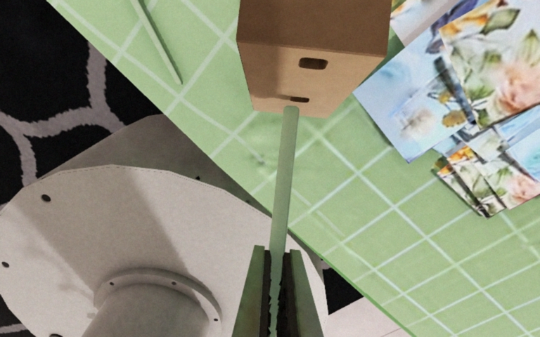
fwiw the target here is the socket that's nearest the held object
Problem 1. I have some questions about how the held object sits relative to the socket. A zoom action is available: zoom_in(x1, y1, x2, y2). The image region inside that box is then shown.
zoom_in(240, 80, 350, 190)
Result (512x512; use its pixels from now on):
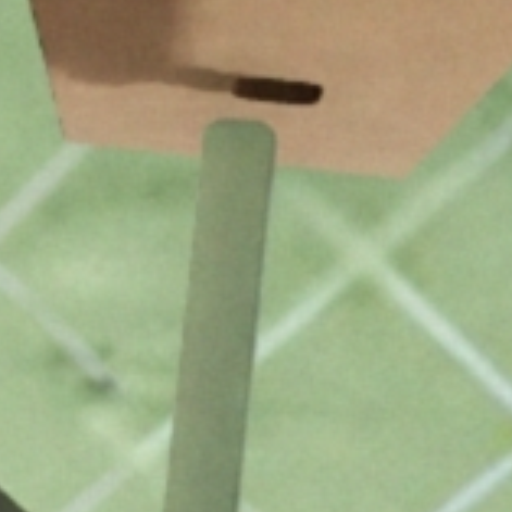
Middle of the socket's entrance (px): (276, 91)
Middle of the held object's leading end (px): (241, 130)
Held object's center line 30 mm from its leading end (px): (209, 443)
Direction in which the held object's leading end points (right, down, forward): [0.11, -0.97, 0.22]
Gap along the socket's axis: 4.4 mm
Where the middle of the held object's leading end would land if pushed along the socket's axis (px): (246, 83)
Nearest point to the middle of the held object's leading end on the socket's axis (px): (271, 137)
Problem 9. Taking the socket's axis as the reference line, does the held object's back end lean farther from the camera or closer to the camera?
Closer
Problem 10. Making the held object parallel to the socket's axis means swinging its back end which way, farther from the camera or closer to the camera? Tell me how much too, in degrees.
Farther, 11°
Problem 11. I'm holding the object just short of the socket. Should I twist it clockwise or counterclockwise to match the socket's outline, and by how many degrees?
Clockwise, 9 degrees.
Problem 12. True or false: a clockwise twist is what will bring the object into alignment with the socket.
True
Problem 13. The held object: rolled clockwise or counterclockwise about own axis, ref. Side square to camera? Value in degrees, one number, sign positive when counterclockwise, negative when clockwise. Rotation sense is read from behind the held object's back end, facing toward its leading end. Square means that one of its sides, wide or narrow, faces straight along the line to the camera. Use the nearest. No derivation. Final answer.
6
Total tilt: 11°
